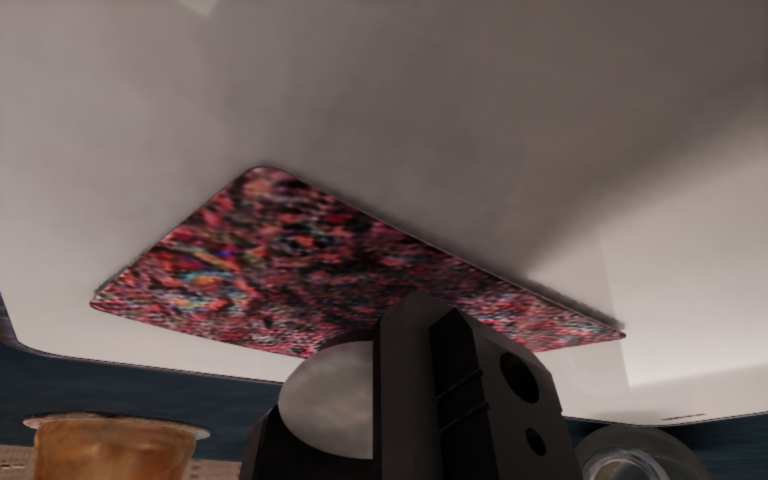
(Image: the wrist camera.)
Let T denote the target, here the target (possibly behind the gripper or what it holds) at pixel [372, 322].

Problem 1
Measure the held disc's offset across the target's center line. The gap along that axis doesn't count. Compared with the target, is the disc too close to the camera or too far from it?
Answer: Too close
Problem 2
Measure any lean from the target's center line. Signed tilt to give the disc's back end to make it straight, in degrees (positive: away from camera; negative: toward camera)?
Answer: +22°
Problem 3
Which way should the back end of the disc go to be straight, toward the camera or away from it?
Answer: Away from the camera, by 22°.
